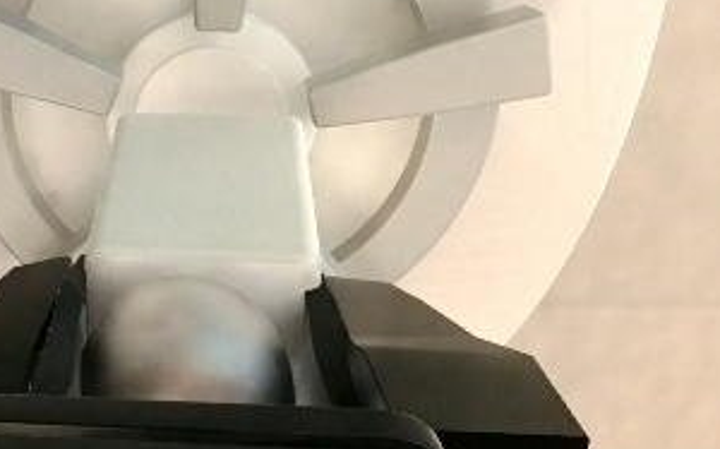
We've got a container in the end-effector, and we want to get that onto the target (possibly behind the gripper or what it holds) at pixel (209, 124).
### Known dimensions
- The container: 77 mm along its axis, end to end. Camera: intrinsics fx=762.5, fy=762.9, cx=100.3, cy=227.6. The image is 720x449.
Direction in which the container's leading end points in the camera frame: [0.14, -0.40, 0.91]
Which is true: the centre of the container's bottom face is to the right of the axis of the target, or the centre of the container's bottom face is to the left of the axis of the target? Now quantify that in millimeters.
Left, 0.5 mm
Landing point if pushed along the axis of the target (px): (207, 143)
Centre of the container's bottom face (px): (205, 199)
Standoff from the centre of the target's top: 33.5 mm
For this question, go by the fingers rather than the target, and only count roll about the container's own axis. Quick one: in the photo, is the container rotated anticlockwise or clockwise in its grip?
It's rotated clockwise in its grip.
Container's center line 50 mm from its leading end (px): (199, 331)
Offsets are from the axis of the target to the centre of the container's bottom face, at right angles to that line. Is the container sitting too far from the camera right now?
Yes
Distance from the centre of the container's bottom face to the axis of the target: 4.8 mm
